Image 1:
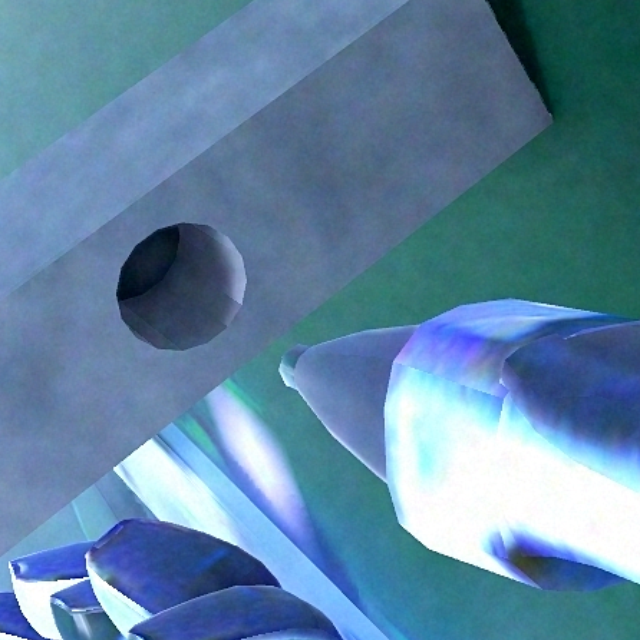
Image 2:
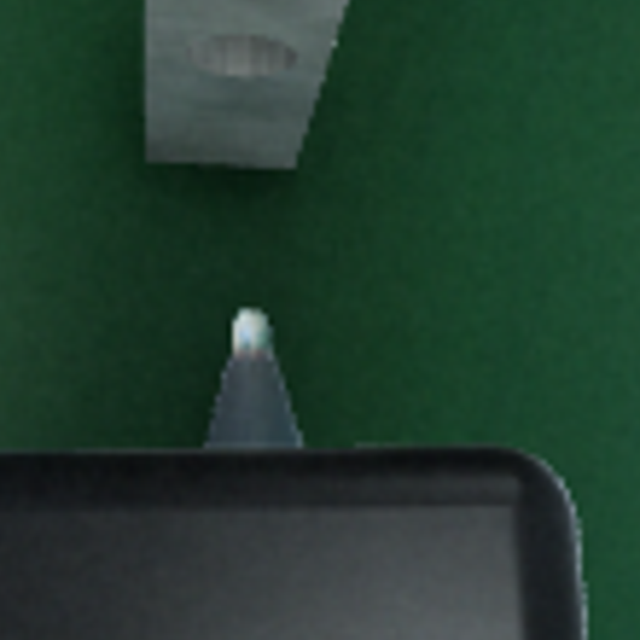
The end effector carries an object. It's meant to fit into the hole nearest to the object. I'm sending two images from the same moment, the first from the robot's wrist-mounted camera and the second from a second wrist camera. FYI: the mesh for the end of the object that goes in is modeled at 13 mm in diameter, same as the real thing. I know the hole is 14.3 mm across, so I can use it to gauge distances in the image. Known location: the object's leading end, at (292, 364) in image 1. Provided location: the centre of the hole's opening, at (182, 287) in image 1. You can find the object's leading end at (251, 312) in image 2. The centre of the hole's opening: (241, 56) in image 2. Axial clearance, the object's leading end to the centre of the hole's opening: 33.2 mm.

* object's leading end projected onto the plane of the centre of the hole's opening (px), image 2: (259, 55)
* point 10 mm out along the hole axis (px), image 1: (217, 312)

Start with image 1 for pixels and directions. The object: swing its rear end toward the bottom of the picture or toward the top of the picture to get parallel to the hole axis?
down

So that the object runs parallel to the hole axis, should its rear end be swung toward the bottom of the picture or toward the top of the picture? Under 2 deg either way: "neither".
down

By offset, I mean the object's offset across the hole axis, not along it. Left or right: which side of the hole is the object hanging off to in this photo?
left

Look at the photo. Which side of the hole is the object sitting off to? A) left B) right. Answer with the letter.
A

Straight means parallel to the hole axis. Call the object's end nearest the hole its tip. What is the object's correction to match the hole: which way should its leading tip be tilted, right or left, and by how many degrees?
Right, 6 degrees

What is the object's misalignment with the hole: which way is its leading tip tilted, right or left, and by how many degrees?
Left, 6 degrees

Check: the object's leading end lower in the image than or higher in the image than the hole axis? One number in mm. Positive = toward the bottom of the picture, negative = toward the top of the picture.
-1.7
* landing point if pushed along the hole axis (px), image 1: (166, 275)

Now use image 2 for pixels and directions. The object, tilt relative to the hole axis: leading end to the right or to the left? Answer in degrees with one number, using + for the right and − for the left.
-3

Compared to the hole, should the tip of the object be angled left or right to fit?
Right.
